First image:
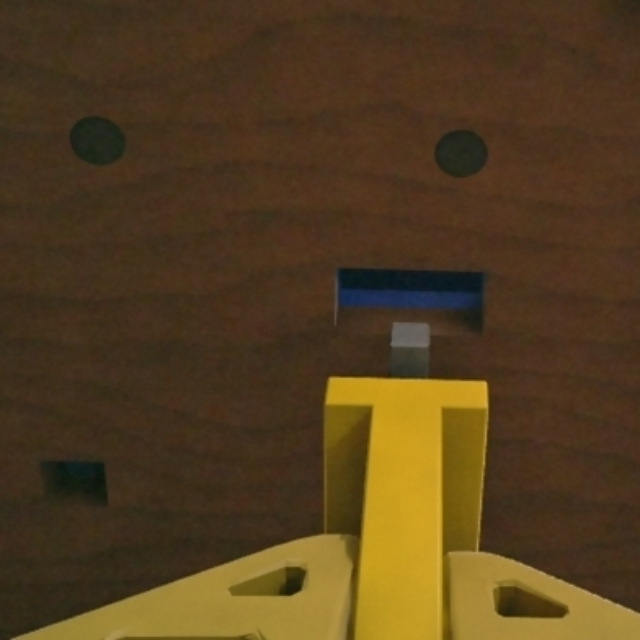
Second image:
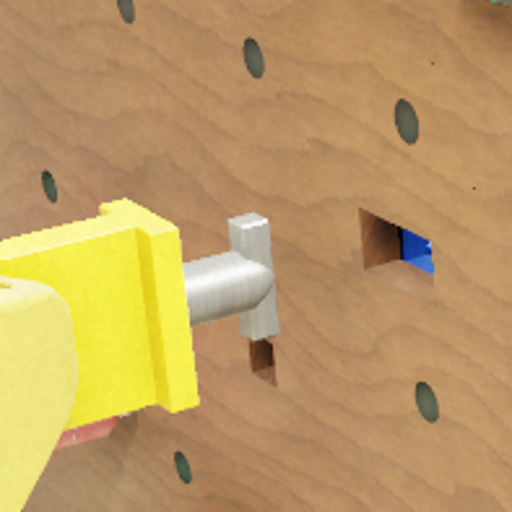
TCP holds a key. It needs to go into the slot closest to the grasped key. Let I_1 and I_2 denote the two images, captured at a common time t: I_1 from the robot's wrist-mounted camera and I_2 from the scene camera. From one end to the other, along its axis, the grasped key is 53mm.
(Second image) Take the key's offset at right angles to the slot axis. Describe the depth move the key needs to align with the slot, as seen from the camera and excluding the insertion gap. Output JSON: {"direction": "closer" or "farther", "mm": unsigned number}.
{"direction": "farther", "mm": 0.8}
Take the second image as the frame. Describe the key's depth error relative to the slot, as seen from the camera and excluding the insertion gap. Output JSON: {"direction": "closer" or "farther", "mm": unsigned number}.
{"direction": "closer", "mm": 0.8}
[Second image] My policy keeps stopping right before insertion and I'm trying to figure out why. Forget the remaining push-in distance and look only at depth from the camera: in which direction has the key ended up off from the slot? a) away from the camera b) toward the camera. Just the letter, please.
b
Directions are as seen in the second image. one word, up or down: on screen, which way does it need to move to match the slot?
down
